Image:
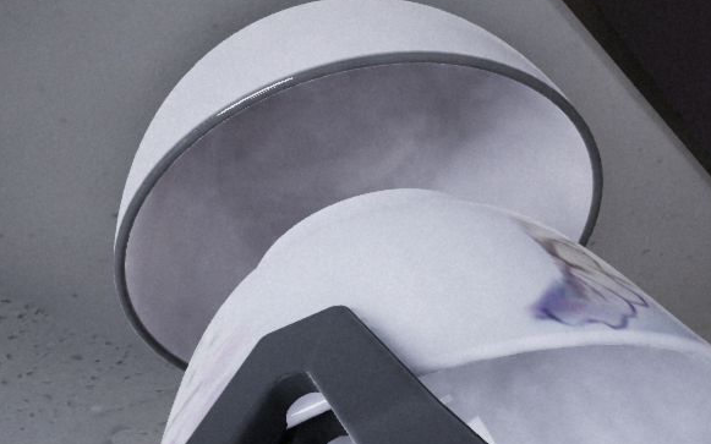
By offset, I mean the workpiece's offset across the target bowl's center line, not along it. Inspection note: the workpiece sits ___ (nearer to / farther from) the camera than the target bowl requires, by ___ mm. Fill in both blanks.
Farther from, 4.5 mm
